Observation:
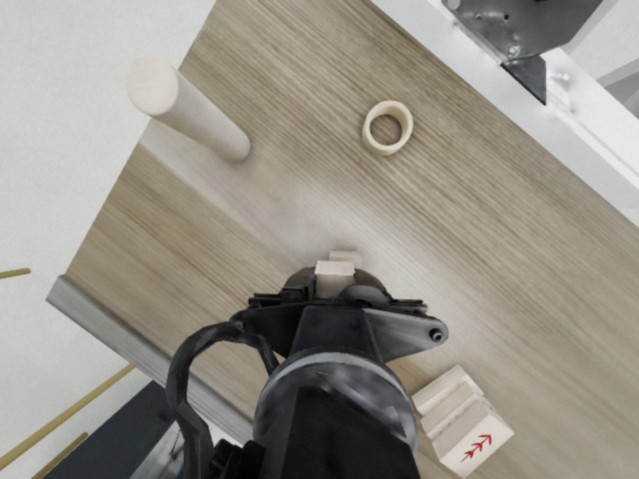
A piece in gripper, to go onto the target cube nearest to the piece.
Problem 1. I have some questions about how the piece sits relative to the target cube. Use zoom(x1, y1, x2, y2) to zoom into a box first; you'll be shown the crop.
zoom(280, 220, 380, 320)
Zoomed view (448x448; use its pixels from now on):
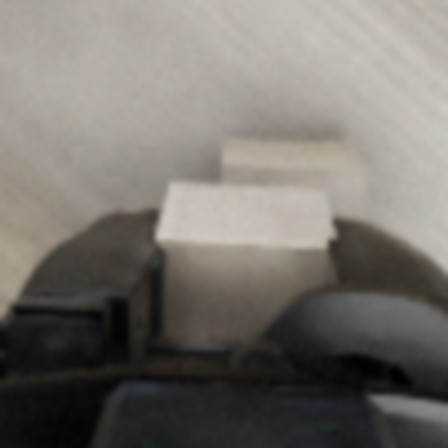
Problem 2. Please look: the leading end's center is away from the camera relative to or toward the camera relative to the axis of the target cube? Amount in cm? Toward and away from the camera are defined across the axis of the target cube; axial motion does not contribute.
0.1 cm away
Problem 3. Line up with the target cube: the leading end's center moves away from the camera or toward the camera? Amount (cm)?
0.1 cm toward
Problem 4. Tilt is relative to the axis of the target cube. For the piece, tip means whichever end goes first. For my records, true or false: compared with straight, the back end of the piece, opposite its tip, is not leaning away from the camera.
False
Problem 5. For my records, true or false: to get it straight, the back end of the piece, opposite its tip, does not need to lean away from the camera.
True
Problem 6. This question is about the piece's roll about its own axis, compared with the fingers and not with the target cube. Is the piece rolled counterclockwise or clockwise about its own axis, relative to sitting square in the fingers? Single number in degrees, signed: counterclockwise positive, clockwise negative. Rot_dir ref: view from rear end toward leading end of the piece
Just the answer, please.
-1
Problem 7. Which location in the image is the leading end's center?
(243, 257)
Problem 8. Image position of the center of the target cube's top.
(292, 238)
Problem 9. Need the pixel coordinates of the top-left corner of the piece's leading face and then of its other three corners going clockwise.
(169, 182), (324, 188), (316, 331), (167, 323)
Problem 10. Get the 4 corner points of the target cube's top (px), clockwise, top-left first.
(220, 164), (369, 169), (363, 312), (216, 306)
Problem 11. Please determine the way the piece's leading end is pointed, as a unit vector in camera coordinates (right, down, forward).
[0.08, -0.20, 0.98]
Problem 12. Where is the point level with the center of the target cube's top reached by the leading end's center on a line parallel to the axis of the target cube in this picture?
(243, 246)
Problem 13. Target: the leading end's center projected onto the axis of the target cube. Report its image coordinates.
(294, 249)
